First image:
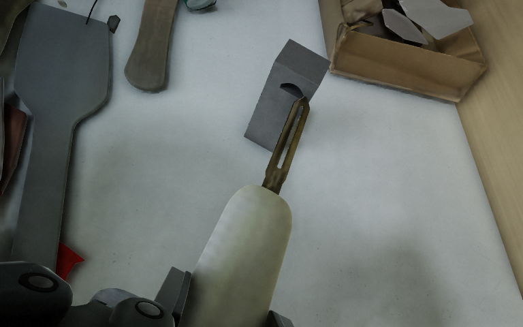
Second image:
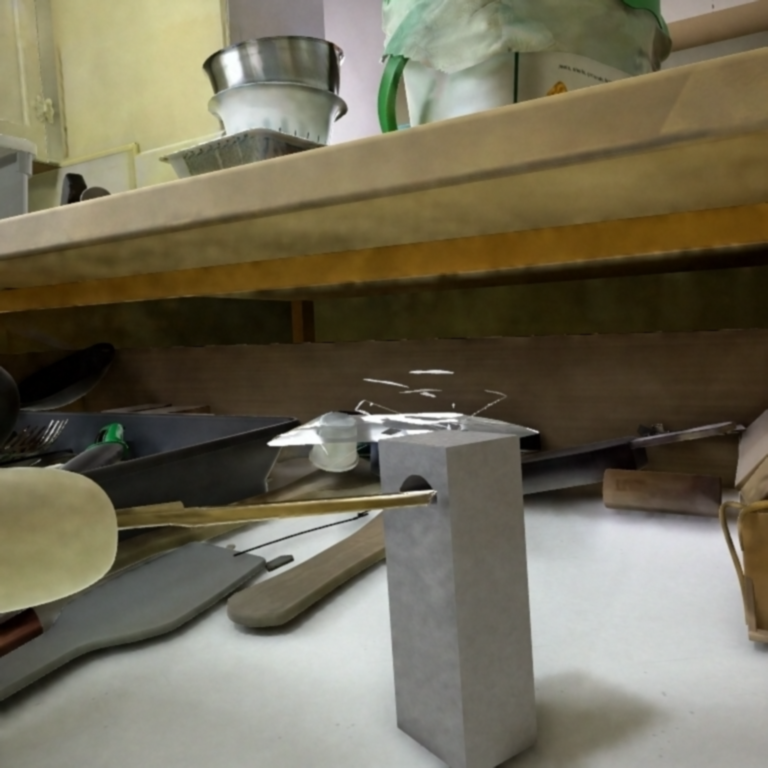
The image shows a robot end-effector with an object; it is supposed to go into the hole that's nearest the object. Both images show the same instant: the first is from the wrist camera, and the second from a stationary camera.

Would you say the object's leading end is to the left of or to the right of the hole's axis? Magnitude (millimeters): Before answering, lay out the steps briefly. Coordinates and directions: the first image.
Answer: Leading end at (305, 96), hole at (292, 89)
Gap along the axis ≈ 1.1 mm
Pushed straight in, it lands at (306, 95)
Its miss has a component of 14.8 px right
Scale that way ≈ 1.79 px/mm
Offset = 14.8 / 1.79 = 8.3 mm
Answer: right, 8.3 mm

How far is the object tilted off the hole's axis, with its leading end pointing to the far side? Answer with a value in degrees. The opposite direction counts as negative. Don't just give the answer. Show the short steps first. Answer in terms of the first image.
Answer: If it were straight, the object would be seen about 43° from end-on
It's seen about 40° from end-on
Its back end leans 43 - 40 = 3° to the near side, so its leading end points to the far side
Answer: 3

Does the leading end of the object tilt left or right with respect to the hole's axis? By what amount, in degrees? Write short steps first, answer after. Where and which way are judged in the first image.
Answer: Leading end at (305, 96)
50 mm back along its center line: (279, 163)
If it were straight, that would be at (270, 163)
The difference has a component of 7.0 px right
At about 2.15 px/mm, that's 7.0 / 2.15 = 3.3 mm
Its back end leans asin(3.3 / 50) = 4° that way, so its leading end points left
Answer: left, 4°

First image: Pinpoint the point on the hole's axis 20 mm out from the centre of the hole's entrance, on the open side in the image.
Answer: (279, 112)

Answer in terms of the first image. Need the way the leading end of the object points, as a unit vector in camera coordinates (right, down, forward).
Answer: [0.33, -0.74, 0.59]

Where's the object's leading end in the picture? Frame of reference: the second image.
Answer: (435, 491)

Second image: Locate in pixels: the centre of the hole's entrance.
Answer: (417, 490)

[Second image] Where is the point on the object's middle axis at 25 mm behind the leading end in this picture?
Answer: (343, 504)

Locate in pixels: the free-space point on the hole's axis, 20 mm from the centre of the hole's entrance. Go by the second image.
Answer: (344, 505)

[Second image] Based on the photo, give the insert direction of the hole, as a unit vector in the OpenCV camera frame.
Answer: [0.82, -0.07, 0.56]

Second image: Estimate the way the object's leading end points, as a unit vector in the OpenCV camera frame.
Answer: [0.79, 0.00, 0.62]

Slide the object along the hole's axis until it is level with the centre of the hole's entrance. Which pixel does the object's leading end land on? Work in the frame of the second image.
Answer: (439, 490)

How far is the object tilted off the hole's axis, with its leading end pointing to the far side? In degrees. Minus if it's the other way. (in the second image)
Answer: 5

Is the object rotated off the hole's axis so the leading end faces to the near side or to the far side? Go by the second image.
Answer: far side
